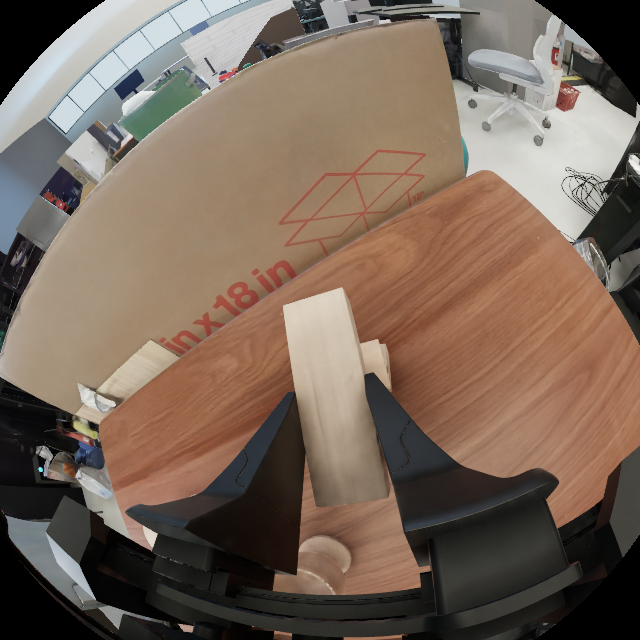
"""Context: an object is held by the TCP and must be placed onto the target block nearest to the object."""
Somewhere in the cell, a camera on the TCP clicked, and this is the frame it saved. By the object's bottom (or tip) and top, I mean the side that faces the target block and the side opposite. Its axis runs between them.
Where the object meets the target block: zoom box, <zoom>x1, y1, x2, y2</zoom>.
<zoom>160, 190, 510, 540</zoom>
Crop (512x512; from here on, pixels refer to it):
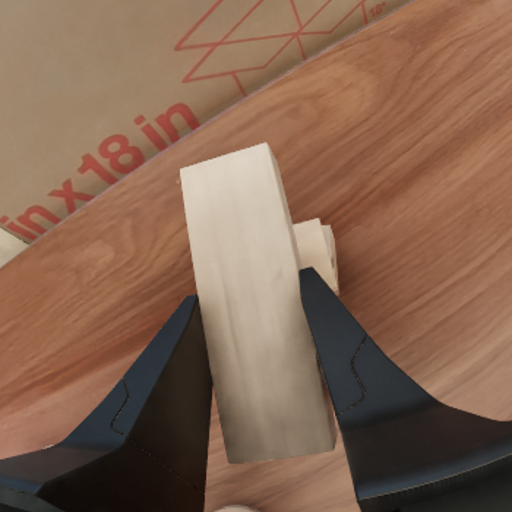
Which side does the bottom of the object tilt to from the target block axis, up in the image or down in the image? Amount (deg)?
0 degrees
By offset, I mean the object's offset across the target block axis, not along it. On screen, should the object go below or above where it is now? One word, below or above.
above
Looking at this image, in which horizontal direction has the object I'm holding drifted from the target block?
To the left.
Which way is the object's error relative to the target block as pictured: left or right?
Left
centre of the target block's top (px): (292, 261)
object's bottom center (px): (261, 303)
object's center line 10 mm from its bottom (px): (253, 301)
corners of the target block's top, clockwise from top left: (248, 235), (320, 216), (338, 288), (262, 306)
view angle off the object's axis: 13 degrees
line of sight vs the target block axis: 12 degrees
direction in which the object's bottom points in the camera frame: [0.29, 0.33, 0.90]
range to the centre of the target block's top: 15.1 cm
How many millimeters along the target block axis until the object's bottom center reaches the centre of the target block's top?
Hard to tell from nearly end-on: about 27 to 43 mm. A side view would settle it.
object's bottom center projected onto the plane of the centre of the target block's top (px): (279, 307)
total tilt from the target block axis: 0 degrees
